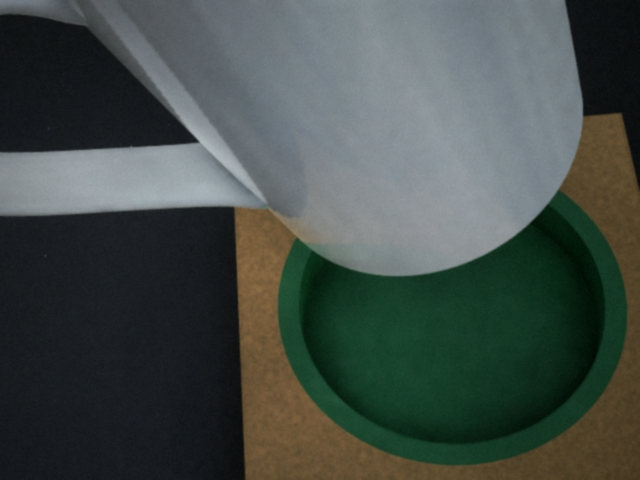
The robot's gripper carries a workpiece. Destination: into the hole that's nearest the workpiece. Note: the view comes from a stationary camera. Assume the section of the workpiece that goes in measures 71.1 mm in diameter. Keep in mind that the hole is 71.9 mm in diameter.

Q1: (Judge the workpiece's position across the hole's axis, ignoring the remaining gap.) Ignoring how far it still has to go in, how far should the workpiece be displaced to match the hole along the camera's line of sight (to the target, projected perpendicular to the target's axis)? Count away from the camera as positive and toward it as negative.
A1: -17 mm
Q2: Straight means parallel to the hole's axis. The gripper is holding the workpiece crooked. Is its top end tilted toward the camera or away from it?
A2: toward
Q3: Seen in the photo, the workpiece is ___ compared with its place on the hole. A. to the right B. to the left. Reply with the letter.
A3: B
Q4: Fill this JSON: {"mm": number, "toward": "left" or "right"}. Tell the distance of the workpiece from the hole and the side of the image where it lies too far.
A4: {"mm": 8, "toward": "left"}
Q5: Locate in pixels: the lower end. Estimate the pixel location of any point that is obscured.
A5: [421, 133]
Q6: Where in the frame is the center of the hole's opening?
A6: [450, 300]
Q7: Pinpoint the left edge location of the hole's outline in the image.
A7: [299, 294]
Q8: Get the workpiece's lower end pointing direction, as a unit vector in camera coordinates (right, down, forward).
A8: [0.35, 0.46, 0.82]
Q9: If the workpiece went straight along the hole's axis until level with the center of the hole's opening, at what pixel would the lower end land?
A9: [419, 237]
